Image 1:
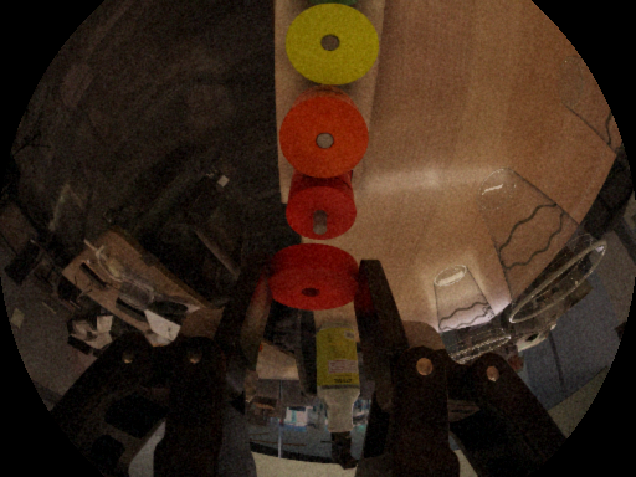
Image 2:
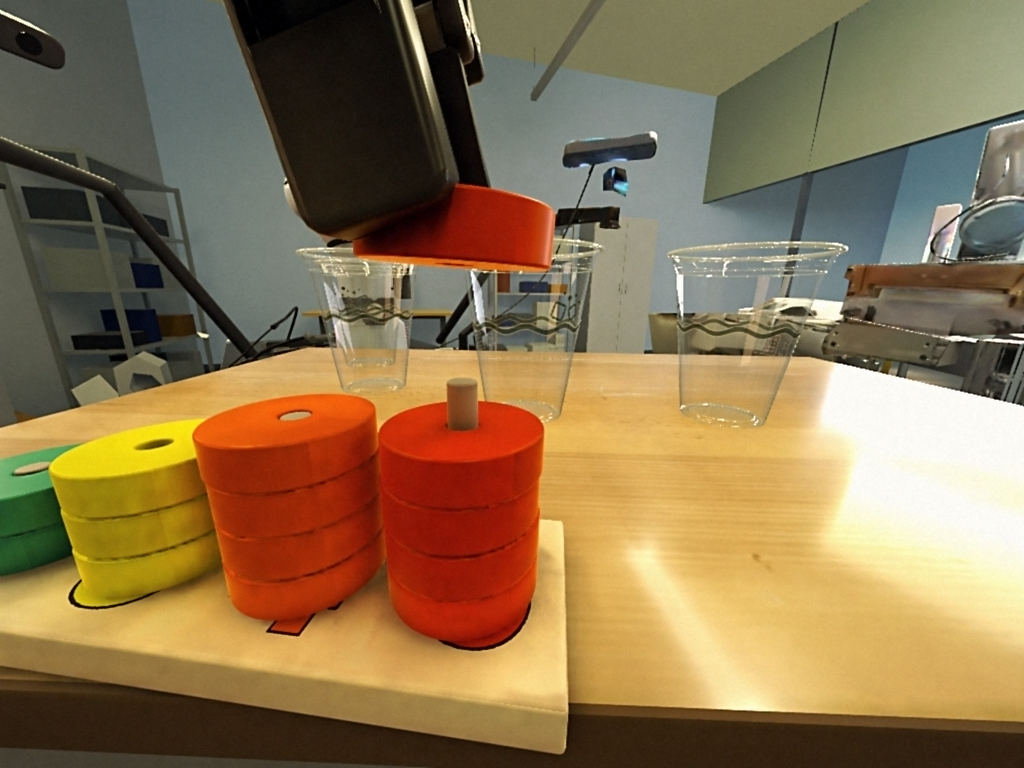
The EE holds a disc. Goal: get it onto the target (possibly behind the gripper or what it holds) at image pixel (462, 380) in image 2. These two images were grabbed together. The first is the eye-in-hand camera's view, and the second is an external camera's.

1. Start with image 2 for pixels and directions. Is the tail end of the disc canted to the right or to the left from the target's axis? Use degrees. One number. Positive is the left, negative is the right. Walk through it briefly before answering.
Leading end at (456, 264)
10 mm back along its center line: (457, 209)
If it were straight, that would be at (455, 209)
The difference has a component of 2.4 px to the right
At about 5.38 px/mm, that's 2.4 / 5.38 = 0.4 mm
Its tail end leans asin(0.4 / 10) = 2° that way, so its leading end points to the left
Answer: -2

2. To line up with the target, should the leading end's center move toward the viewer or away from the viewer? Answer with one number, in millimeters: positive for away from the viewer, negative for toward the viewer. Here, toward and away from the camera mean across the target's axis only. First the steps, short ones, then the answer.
Image 2: leading end at (456, 264), target at (462, 380)
Image 1: leading end at (313, 270), target at (320, 230)
Let g be the gap along the axis, d the offset away from image 2's camera, and s the offset to the right in image 2
s ≈ -0.7 mm
In image 2 it looks 22.6 mm out along the axis: 0.97 g + 0.24 d = 22.6
In image 1 it looks -2.7 mm across the axis (right is positive): 0.98 d + 0.21 s = -2.7
Solving: g = 23.9 mm, d = -2.6 mm
Answer: 2.6

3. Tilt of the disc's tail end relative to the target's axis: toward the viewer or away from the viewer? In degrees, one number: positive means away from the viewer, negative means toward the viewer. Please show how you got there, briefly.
If it were straight, the disc would be seen about 94° from end-on
It's seen about 92° from end-on
Its tail end leans 94 - 92 = 2° toward the viewer, so its leading end points away from the viewer
Answer: -2

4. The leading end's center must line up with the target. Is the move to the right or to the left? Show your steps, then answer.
Leading end at (456, 264), target at (462, 380)
Gap along the axis ≈ 23.9 mm
Pushed straight on, it lands at (458, 383)
Its miss has a component of 3.1 px to the left
Scale that way ≈ 4.69 px/mm
Offset = 3.1 / 4.69 = 0.7 mm
Answer: Right

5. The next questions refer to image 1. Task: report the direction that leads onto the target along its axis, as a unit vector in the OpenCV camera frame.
[0.01, -0.73, 0.69]

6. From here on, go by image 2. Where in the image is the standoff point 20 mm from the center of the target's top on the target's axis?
(460, 286)

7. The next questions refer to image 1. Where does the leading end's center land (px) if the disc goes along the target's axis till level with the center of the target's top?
(314, 229)

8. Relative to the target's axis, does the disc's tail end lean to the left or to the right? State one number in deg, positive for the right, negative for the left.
-1

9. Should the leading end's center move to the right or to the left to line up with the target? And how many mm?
Right, 2.7 mm

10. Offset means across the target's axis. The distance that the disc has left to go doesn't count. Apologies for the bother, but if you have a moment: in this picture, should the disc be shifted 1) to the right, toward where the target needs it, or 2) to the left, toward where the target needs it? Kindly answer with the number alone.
1
